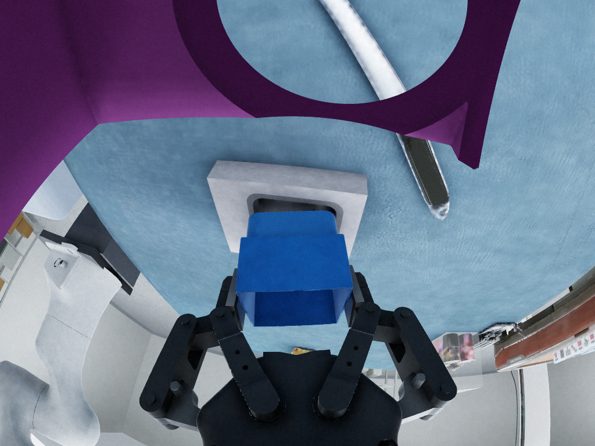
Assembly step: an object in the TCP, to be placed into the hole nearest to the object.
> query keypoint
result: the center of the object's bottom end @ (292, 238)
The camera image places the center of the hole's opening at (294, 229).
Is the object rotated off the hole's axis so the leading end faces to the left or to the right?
left
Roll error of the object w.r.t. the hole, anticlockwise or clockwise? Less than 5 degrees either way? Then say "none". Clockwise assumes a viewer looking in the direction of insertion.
none
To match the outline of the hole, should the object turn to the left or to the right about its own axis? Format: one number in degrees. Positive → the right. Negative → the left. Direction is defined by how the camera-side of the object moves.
0
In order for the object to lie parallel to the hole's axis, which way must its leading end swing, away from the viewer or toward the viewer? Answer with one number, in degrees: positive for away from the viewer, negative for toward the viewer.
-2
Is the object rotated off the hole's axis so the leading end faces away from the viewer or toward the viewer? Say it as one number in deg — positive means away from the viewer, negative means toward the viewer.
2
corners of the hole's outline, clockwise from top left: (251, 196), (338, 207), (329, 255), (260, 246)
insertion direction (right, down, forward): [0.16, -0.76, 0.63]
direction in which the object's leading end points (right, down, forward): [-0.04, -0.76, 0.64]
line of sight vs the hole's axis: 52 degrees
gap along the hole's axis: 10.5 mm
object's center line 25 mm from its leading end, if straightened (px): (285, 267)
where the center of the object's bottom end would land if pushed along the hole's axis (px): (294, 227)
